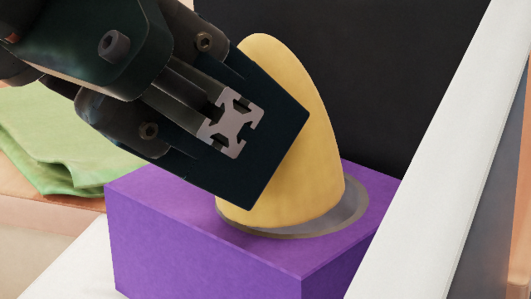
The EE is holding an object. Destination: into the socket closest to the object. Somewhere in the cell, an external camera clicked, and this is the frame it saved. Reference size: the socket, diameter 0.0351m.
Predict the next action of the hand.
Swing the object's top 5.5° right and 2.7° to the far side, pivoting on its lower end. Shift the object 2.8 mm right and 3.9 mm to the far side. Then guide it straight in.
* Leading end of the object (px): (280, 192)
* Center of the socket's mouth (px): (291, 198)
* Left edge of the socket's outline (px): (222, 199)
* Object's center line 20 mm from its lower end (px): (270, 122)
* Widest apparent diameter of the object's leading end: 129 px
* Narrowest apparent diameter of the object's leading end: 68 px
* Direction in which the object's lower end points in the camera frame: [0.12, 0.87, 0.49]
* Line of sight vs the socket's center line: 60.5°
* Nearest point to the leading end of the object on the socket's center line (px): (291, 185)
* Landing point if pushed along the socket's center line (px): (280, 205)
